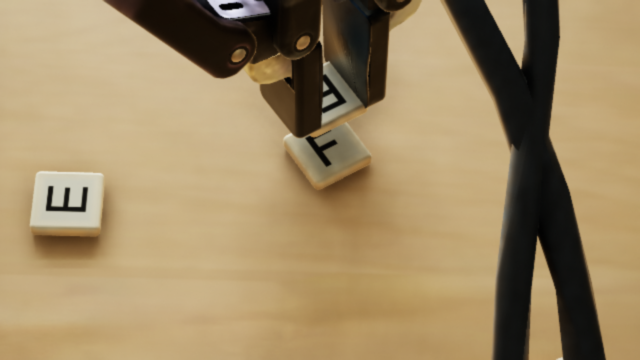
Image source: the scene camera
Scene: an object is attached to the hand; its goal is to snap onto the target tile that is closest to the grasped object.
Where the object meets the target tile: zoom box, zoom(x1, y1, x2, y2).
zoom(200, 0, 450, 250)
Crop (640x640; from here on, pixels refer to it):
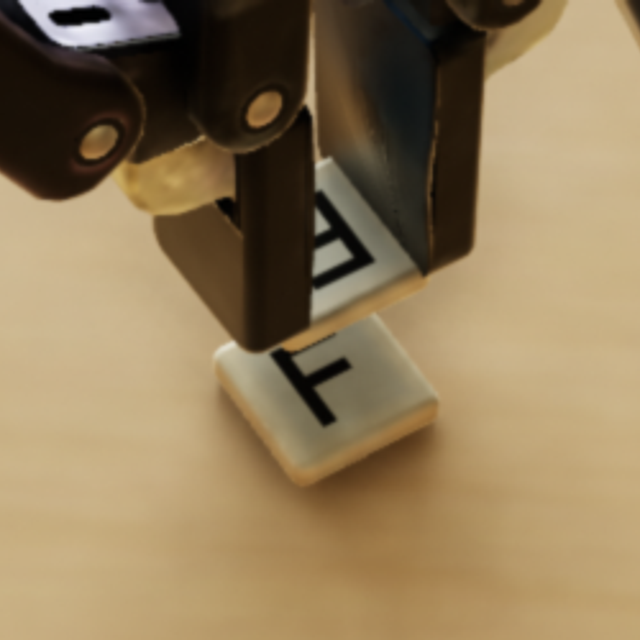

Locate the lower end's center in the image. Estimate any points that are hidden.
[315, 262]

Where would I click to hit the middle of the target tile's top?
[327, 374]

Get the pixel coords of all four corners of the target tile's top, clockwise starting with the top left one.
[207, 349], [352, 276], [446, 399], [300, 474]

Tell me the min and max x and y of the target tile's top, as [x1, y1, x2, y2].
[207, 276, 446, 474]

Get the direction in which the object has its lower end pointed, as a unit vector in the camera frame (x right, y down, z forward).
[-0.04, 0.54, 0.84]

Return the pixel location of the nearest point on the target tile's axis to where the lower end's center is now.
[330, 338]

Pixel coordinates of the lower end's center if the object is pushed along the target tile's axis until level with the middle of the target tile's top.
[312, 298]

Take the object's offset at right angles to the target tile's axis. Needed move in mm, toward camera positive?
10 mm

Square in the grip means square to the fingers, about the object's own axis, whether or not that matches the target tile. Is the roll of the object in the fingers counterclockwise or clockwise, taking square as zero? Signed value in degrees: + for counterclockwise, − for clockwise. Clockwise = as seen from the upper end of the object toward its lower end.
0

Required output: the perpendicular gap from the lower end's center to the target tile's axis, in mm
10
